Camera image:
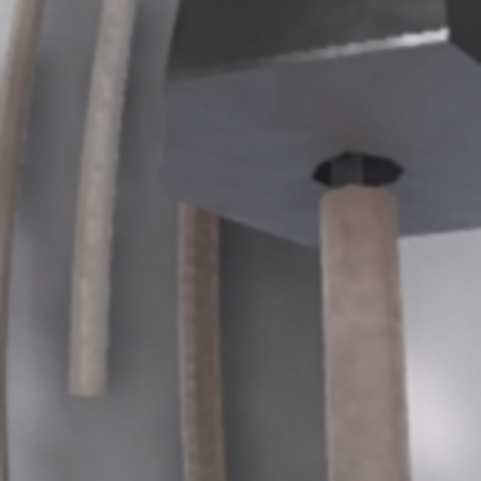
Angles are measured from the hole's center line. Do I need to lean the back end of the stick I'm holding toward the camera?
Yes.
